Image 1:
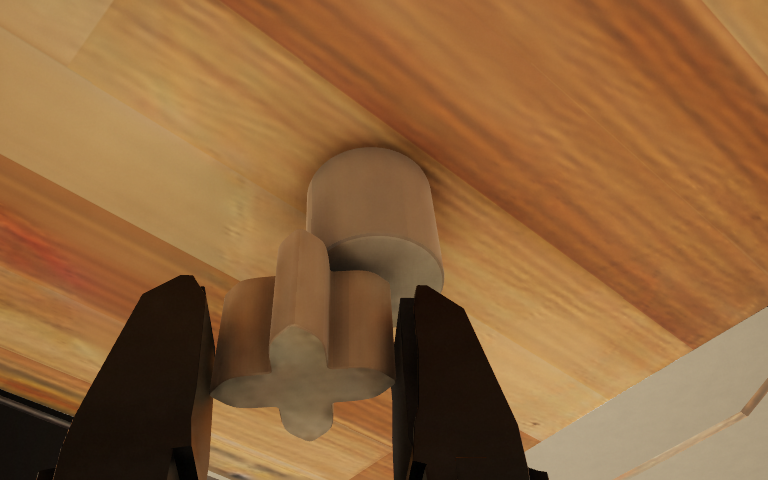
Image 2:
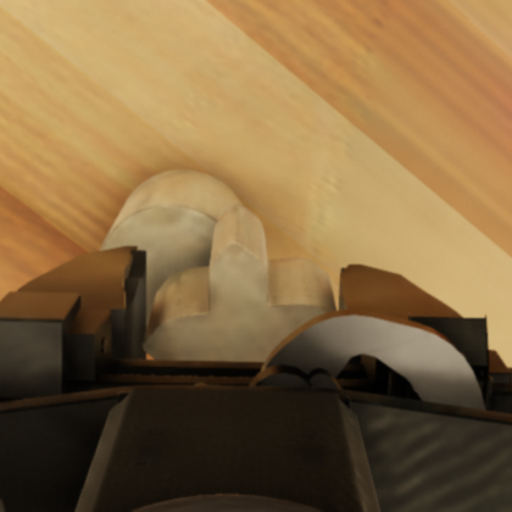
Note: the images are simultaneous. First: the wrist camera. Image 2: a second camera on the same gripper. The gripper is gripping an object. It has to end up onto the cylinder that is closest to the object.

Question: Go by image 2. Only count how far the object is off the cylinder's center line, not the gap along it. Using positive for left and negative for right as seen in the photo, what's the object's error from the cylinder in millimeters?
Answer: -13.8 mm
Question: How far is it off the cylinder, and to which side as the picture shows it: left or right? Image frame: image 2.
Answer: 13.8 mm to the right
